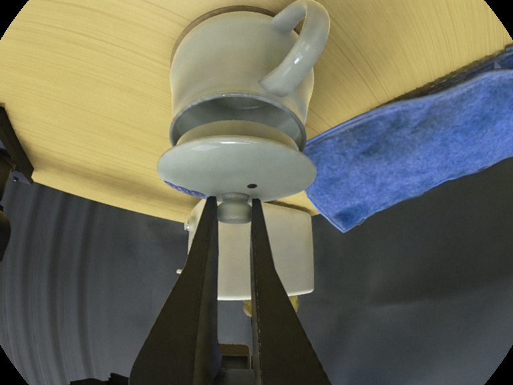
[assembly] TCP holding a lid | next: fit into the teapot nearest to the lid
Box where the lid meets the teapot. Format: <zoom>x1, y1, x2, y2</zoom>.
<zoom>140, 10, 410, 280</zoom>
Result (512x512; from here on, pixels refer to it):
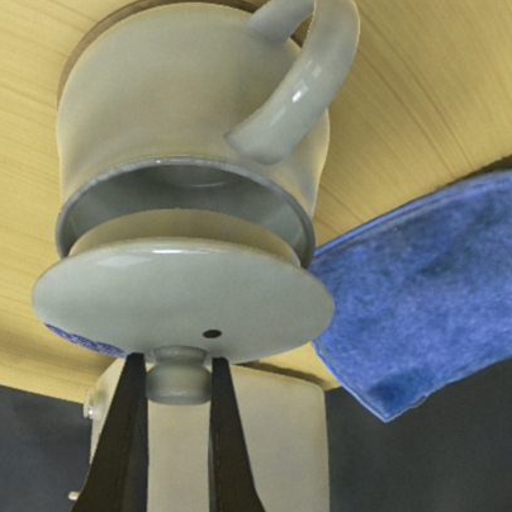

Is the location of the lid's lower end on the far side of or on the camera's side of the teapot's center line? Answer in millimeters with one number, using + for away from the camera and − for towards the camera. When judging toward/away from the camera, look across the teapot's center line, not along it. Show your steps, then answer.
Leading end at [183, 275], teapot at [183, 258]
Gap along the axis ≈ 6.6 mm
Pushed straight in, it lands at [185, 252]
Its miss has a component of 7.1 px towards the camera
Scale that way ≈ 2.49 px/mm
Offset = 7.1 / 2.49 = 2.9 mm
Final answer: -2.9

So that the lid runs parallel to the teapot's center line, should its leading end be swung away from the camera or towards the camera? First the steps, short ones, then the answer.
If it were straight, the lid would be seen about 57° from end-on
It's seen about 62° from end-on
Its back end leans 62 - 57 = 5° away from the camera, so its leading end points towards the camera
Final answer: away
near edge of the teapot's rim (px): [189, 165]
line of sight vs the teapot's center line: 55°
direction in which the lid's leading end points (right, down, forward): [0.01, -0.95, 0.30]
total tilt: 5°
